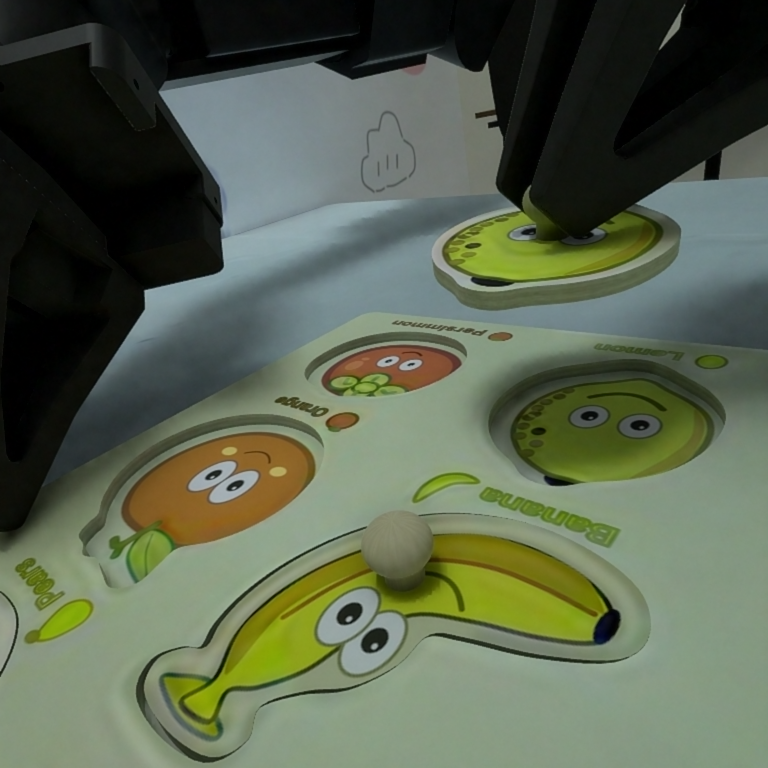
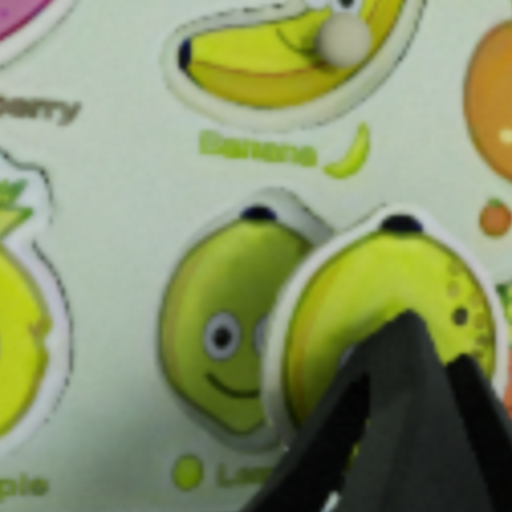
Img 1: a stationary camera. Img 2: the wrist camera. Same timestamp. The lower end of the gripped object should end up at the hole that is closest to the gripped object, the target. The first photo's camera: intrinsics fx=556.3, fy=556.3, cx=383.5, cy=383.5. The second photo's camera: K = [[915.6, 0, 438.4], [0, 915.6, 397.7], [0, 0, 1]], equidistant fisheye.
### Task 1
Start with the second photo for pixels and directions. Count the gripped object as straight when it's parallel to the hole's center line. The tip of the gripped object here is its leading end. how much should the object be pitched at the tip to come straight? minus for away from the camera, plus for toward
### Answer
+6.5°
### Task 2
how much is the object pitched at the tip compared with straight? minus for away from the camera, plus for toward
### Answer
-6.5°
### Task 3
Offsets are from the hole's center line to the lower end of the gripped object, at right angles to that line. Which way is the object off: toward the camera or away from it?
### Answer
Away from the camera, 9.0 mm.
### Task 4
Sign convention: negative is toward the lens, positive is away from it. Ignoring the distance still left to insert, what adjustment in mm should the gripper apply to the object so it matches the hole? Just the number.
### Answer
-9.0
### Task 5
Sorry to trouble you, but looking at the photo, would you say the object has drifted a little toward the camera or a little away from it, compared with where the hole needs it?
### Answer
away
